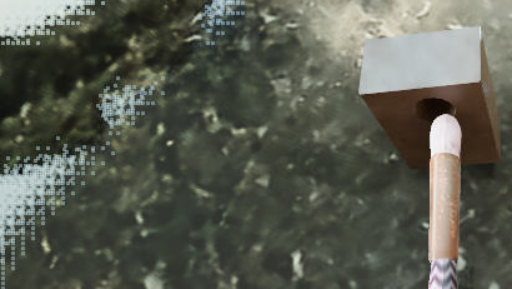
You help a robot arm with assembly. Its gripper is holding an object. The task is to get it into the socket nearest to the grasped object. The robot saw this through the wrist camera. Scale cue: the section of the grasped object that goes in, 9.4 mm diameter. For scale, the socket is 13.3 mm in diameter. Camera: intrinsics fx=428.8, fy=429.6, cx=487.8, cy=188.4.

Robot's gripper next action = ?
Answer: Move the object 3.7 mm left and 2.0 mm away from the camera. Then slide it straight in.
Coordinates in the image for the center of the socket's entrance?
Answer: (434, 110)
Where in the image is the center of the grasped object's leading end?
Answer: (446, 116)
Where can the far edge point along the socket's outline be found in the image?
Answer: (434, 122)
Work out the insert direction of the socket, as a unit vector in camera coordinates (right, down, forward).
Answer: [-0.02, -0.91, 0.41]
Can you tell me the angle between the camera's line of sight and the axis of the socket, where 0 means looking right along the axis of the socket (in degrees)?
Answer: 55 degrees
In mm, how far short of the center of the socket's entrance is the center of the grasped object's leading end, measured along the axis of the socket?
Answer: 3.2 mm
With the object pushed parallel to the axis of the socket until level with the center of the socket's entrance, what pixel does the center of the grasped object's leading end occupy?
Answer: (446, 107)
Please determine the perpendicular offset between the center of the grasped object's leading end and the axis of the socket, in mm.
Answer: 4.2 mm
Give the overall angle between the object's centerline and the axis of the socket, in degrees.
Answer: 1 degree
